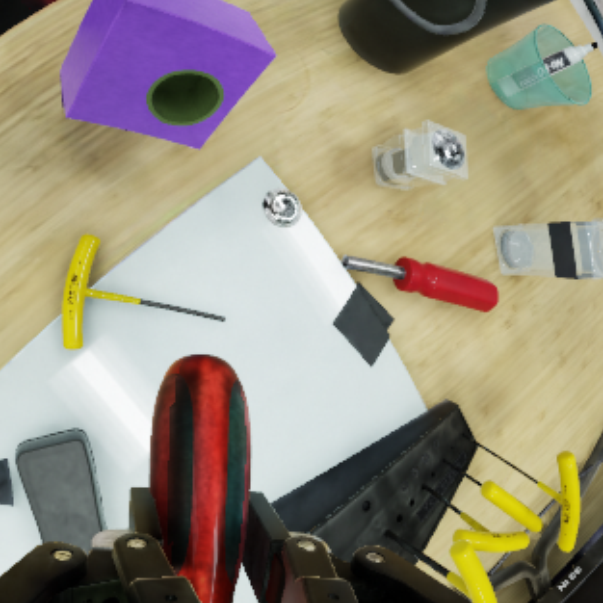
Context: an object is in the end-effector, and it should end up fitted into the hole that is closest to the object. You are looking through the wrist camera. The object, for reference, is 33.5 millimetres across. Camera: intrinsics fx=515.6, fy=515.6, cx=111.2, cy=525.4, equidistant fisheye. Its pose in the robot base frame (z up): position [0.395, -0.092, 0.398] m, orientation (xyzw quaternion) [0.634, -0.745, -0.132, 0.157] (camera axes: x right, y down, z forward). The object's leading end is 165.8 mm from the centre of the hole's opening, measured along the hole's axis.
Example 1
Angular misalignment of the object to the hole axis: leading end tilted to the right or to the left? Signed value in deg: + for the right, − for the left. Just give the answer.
+9
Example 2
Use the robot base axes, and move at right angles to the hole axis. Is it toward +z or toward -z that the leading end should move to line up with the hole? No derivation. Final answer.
-z
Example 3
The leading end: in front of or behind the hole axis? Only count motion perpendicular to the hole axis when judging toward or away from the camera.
in front
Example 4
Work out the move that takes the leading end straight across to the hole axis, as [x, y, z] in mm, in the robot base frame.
[-8.2, -26.6, -12.0]
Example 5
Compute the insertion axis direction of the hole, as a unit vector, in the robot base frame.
[0.87, -0.04, -0.50]
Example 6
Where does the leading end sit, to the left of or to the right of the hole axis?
left
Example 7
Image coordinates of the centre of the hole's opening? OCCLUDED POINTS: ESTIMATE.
(185, 98)
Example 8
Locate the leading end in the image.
(201, 360)
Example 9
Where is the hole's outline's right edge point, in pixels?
(218, 92)
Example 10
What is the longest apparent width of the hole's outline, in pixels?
68
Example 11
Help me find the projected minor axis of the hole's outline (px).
48
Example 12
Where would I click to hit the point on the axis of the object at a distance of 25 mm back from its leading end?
(200, 428)
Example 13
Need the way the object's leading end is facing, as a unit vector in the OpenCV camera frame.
[0.05, -0.99, 0.09]
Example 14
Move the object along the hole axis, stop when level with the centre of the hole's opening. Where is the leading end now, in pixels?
(135, 79)
